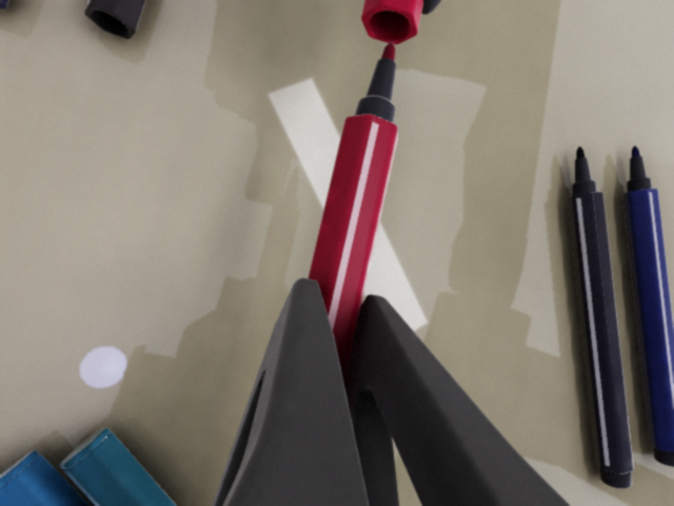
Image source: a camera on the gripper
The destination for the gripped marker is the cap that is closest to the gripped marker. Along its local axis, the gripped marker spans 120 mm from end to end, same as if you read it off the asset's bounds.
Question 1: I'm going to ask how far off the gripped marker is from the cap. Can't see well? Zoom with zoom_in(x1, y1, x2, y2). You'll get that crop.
zoom_in(310, 0, 530, 220)
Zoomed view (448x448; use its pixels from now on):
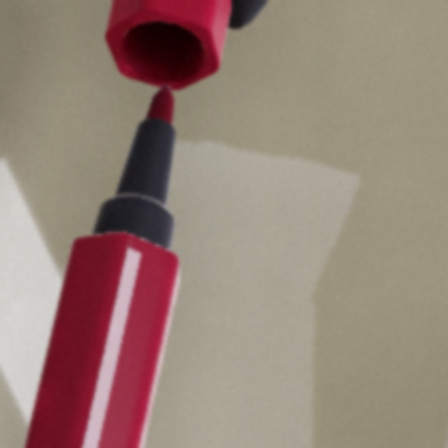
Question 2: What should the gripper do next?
It's lined up and straight, so slide it straight in.
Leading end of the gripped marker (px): (166, 85)
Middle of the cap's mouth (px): (162, 53)
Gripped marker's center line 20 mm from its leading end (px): (122, 283)
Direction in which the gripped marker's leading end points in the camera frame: [0.22, -0.97, 0.10]
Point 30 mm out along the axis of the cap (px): (102, 349)
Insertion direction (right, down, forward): [0.20, -0.98, 0.09]
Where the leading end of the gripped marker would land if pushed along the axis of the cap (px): (174, 47)
